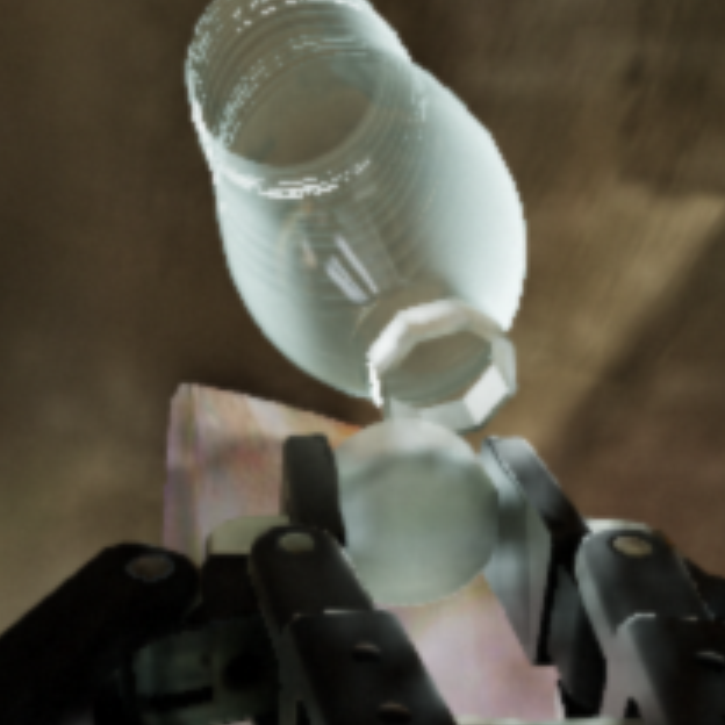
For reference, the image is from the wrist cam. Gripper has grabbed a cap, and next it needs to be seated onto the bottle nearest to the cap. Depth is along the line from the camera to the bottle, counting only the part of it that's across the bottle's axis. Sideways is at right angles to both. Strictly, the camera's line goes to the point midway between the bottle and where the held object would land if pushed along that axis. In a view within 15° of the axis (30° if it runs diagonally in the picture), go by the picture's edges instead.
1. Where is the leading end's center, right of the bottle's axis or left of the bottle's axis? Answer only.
Left
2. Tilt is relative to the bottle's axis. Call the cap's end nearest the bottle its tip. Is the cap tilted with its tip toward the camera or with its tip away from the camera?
It's tilted 15° with its tip away from the camera.
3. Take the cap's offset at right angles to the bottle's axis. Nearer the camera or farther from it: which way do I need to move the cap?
Nearer the camera.
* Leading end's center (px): (399, 498)
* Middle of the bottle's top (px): (448, 385)
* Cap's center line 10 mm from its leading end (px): (409, 525)
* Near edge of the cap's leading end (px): (366, 426)
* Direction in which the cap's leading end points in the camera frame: [0.00, -0.38, 0.93]
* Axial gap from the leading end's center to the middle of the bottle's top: 0.009 m
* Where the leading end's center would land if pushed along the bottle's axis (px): (387, 467)
